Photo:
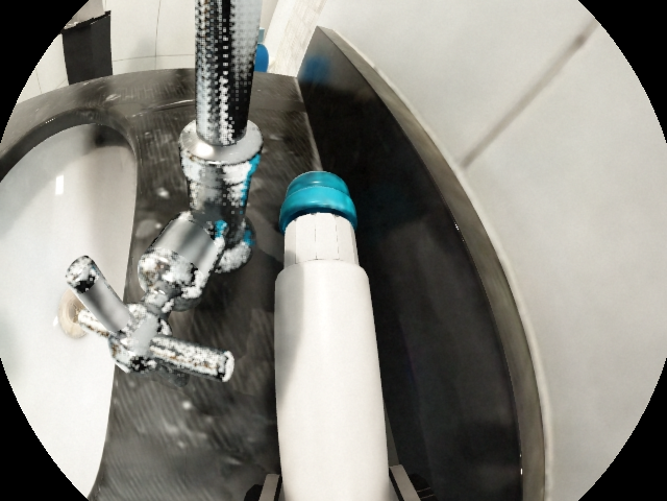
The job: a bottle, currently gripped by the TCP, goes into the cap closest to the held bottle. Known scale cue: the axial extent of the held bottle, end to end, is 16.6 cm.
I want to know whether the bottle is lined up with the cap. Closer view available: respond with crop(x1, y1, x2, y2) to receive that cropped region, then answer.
crop(120, 91, 530, 501)
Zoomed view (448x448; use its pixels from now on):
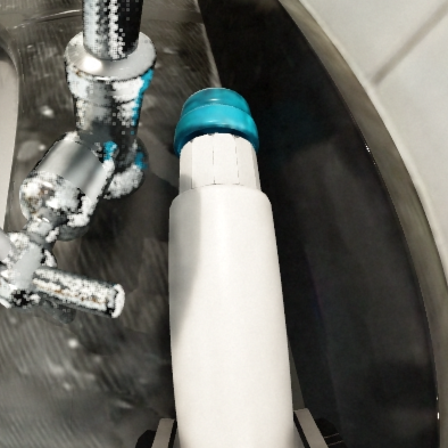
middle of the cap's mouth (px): (216, 151)
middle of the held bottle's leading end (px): (217, 156)
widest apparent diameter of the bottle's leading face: 75 px
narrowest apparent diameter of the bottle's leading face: 42 px
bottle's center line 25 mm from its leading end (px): (220, 209)
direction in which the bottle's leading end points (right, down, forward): [-0.07, -0.87, 0.49]
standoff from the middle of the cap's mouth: 3.9 mm
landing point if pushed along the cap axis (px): (217, 149)

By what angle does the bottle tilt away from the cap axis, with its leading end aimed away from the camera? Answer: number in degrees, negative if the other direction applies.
0

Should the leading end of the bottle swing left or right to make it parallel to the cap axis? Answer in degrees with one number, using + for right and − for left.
1

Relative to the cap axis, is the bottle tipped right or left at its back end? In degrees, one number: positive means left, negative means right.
-1

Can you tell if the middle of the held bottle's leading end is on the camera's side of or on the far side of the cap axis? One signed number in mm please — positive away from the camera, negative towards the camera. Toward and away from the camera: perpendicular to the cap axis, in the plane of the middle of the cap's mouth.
-1.8

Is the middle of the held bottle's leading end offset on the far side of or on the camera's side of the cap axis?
camera's side
